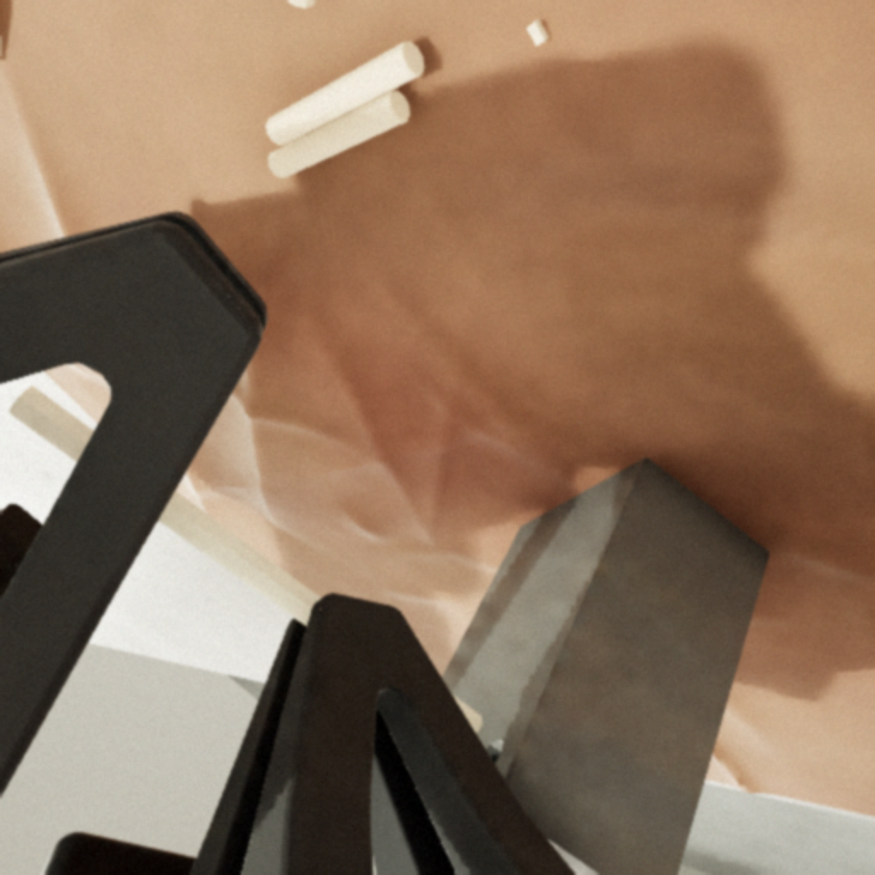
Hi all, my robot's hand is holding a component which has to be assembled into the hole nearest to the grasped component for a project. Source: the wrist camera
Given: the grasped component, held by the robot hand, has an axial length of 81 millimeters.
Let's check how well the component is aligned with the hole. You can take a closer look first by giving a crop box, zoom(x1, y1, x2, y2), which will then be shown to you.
zoom(390, 650, 570, 830)
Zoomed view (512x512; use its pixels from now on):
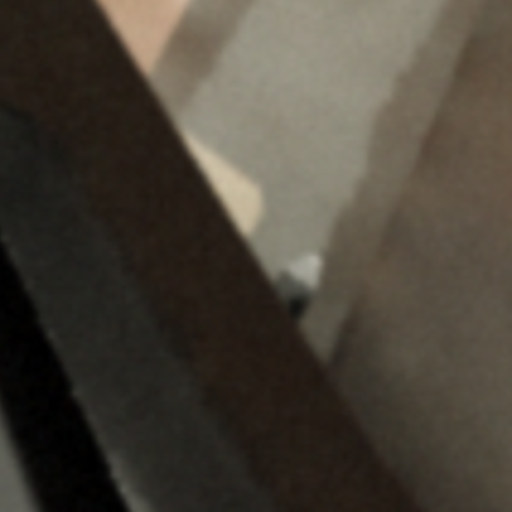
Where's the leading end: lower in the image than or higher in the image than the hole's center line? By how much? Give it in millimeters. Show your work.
Leading end at (233, 221), hole at (282, 304)
Gap along the axis ≈ 5.1 mm
Pushed straight in, it lands at (304, 271)
Its miss has a component of 39.8 px toward the top of the picture
Scale that way ≈ 18.61 px/mm
Offset = 39.8 / 18.61 = 2.1 mm
Answer: 2.1 mm higher
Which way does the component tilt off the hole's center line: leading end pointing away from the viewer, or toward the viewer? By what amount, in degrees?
12° away
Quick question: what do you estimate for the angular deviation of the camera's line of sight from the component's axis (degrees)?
58
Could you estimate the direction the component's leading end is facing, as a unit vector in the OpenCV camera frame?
[0.72, 0.63, 0.29]
